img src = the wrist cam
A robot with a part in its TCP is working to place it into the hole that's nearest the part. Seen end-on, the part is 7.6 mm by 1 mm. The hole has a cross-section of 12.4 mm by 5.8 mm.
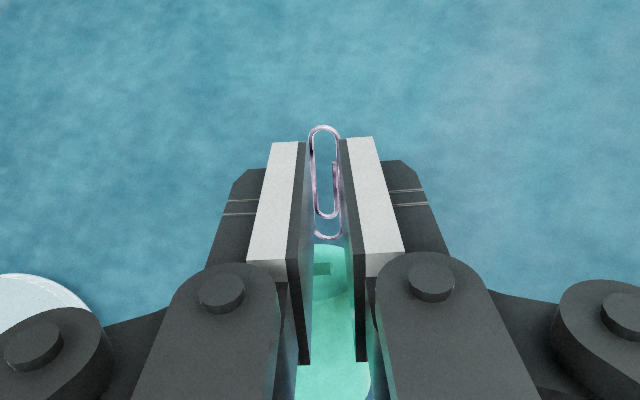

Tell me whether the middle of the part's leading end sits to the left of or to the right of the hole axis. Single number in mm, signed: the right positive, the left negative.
6
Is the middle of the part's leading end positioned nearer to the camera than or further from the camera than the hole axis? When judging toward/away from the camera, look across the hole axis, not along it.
further
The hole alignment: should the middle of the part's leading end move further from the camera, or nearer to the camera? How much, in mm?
nearer, 2 mm
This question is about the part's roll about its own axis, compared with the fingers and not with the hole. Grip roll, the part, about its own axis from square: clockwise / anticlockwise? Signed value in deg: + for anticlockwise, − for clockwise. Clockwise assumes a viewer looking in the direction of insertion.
-12
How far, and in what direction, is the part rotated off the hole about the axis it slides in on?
13 degrees clockwise
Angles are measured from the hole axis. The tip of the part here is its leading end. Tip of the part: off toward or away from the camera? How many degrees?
Away, 13°
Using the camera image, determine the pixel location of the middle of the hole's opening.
[307, 269]
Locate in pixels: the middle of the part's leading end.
[328, 240]
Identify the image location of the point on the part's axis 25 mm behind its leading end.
[322, 142]
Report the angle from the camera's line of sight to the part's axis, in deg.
51 deg
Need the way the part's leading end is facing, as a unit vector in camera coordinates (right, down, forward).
[0.06, 0.83, 0.56]
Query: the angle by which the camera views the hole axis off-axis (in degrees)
61 deg
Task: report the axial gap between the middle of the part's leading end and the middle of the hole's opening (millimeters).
6 mm
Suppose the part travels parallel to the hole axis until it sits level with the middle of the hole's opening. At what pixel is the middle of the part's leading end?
[330, 263]
